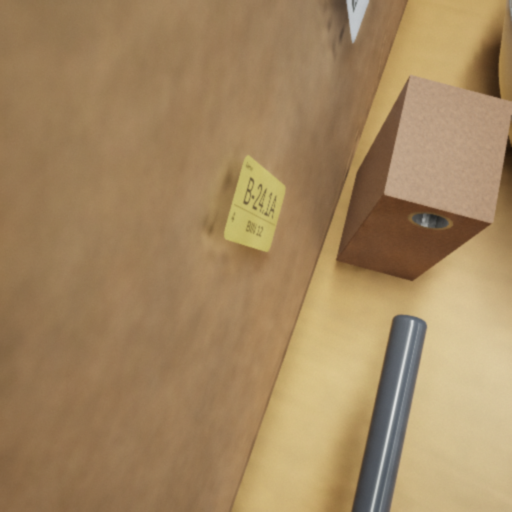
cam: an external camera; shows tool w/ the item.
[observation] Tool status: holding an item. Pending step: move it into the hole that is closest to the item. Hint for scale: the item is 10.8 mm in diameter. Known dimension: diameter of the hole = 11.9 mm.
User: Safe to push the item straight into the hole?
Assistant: Yes. It's lined up and straight, so slide it straight in.
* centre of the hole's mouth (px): (430, 221)
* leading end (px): (410, 317)
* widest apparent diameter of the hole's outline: 38 px
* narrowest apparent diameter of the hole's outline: 14 px
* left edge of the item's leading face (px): (393, 314)
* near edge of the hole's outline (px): (431, 214)
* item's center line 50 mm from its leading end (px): (377, 479)
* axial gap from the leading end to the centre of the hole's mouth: 33.5 mm
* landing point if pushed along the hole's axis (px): (429, 220)
